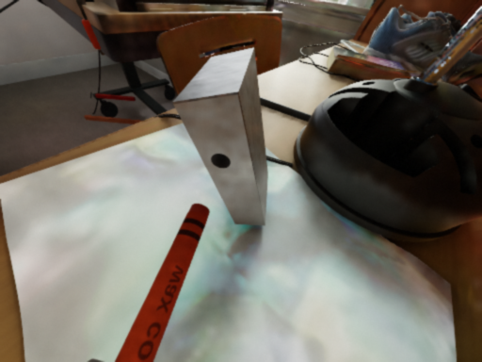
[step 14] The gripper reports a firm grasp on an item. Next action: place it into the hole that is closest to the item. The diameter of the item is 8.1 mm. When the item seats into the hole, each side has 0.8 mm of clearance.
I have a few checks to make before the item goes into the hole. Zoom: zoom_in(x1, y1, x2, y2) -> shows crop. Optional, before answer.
zoom_in(110, 120, 300, 310)
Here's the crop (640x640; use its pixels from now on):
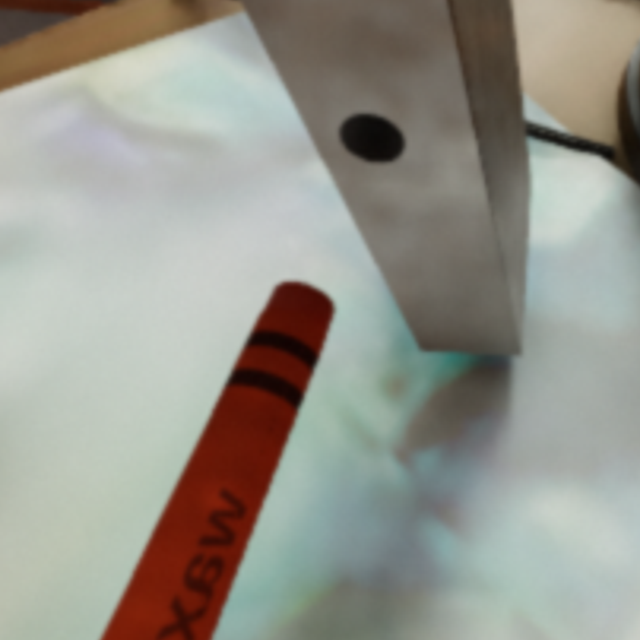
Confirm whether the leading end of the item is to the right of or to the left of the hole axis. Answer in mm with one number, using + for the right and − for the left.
-1.8
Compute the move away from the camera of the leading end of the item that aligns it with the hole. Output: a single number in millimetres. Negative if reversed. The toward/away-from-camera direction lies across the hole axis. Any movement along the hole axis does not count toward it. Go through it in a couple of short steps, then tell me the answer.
Leading end at x=305, y=298, hole at x=372, y=139
Gap along the axis ≈ 25.0 mm
Pushed straight in, it lands at x=355, y=150
Its miss has a component of 15.8 px further from the camera
Scale that way ≈ 4.63 px/mm
Offset = 15.8 / 4.63 = 3.4 mm
Final answer: -3.4
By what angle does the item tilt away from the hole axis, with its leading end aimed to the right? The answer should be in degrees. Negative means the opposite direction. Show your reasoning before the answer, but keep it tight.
Leading end at x=305, y=298
30 mm back along its center line: x=175, y=598
If it were straight, that would be at x=201, y=605
The difference has a component of 26.7 px to the left
At about 12.2 px/mm, that's 26.7 / 12.2 = 2.2 mm
Its tail end leans asin(2.2 / 30) = 4° that way, so its leading end points to the right
Final answer: 4
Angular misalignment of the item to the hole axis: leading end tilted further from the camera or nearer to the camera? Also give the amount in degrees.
3° further
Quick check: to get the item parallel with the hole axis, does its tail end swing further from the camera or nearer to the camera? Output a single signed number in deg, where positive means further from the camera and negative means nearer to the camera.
3
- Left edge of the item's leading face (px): x=274, y=287
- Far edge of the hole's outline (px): x=365, y=160
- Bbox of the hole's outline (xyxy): [339, 113, 404, 162]
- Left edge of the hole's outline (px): x=339, y=128
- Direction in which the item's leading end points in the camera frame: [0.20, -0.72, 0.67]
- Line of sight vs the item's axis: 62°
